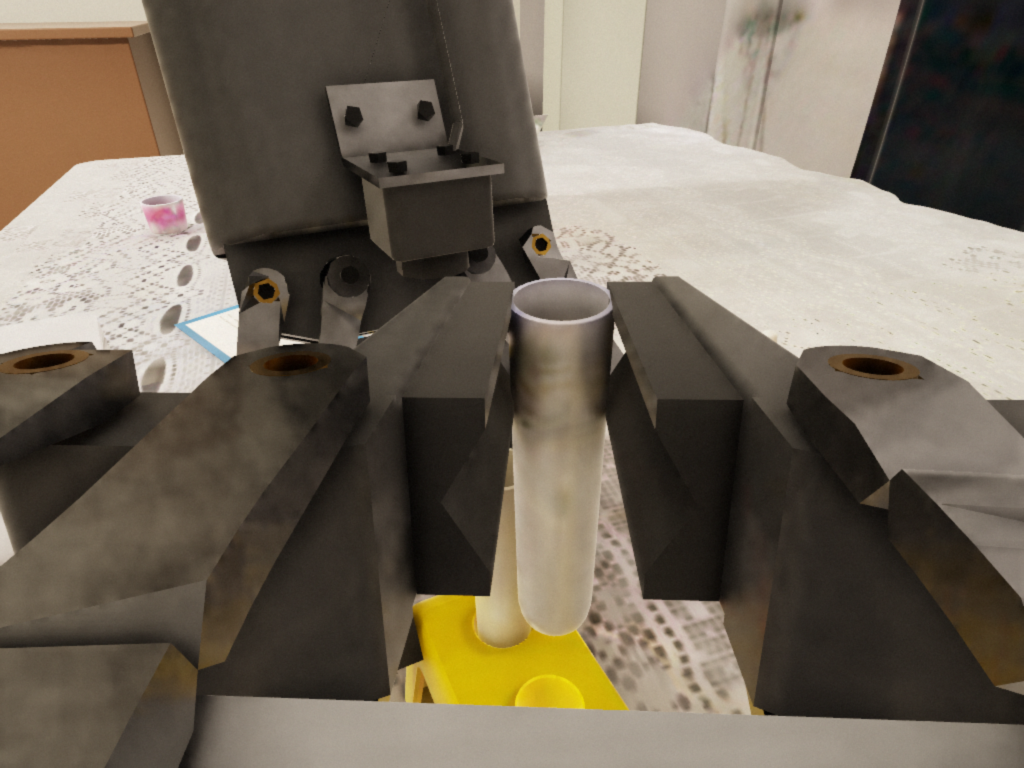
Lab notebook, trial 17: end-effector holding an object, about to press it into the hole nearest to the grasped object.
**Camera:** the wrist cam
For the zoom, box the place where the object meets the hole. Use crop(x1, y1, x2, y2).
crop(380, 348, 800, 768)
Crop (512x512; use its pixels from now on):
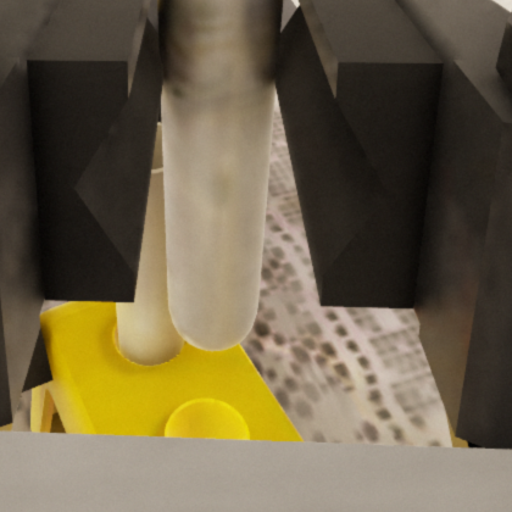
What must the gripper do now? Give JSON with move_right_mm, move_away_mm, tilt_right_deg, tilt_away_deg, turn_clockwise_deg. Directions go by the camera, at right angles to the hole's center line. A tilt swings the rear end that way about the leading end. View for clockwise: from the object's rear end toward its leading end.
{"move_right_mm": -0.1, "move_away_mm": -2.3, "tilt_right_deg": 1, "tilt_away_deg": 1, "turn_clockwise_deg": 0}
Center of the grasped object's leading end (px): (212, 324)
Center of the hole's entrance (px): (207, 436)
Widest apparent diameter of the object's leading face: 74 px
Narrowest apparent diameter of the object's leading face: 61 px
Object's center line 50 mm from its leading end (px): (217, 102)
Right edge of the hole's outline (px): (247, 440)
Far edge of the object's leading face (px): (213, 295)
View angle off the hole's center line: 32 degrees
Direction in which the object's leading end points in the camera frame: [0.02, 0.84, 0.54]
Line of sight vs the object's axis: 38 degrees
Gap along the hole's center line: 30.5 mm
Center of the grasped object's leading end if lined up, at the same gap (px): (211, 335)
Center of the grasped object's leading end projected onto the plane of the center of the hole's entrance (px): (208, 426)
